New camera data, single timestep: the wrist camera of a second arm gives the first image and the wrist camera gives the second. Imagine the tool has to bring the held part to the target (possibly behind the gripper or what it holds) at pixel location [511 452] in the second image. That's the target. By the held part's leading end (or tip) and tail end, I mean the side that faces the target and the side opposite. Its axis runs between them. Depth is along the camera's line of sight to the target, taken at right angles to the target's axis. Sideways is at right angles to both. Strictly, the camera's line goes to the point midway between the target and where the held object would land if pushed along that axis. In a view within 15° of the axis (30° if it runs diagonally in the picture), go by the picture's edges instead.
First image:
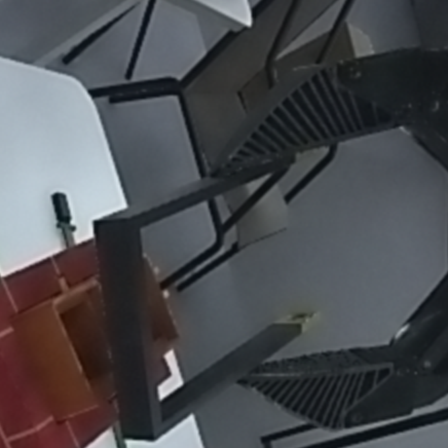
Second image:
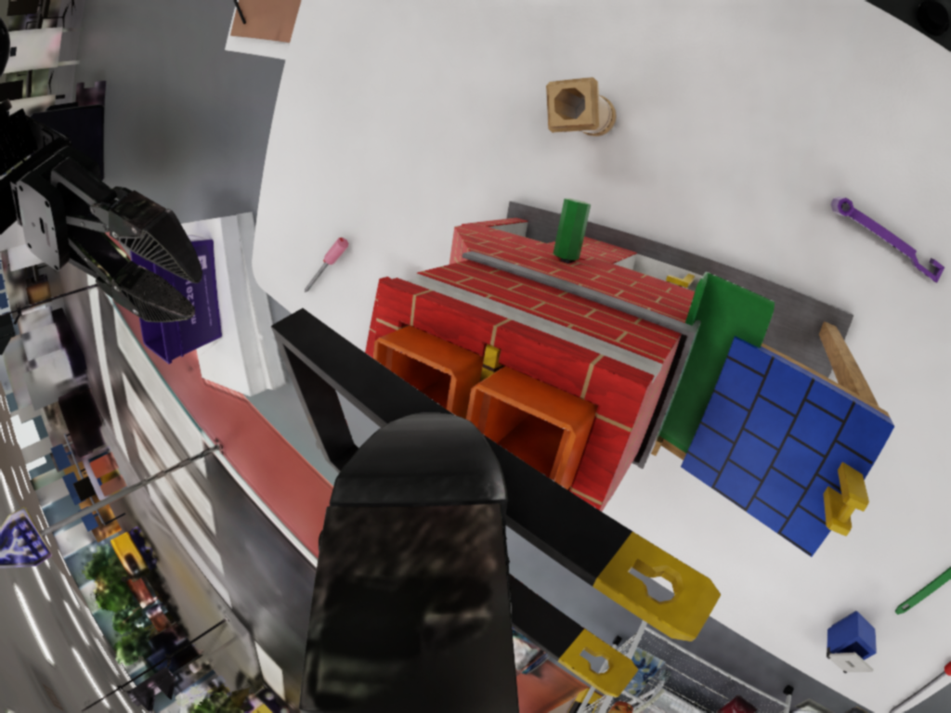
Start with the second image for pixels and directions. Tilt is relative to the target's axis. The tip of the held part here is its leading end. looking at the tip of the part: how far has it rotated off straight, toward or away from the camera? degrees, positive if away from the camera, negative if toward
-20°

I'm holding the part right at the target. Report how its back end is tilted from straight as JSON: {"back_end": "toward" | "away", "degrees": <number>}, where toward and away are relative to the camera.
{"back_end": "away", "degrees": 20}

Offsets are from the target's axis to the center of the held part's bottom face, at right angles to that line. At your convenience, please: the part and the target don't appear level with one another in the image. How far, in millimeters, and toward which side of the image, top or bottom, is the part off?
Toward the top, 0.6 mm

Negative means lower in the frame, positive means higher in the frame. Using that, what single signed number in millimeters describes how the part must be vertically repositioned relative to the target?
-0.6 mm
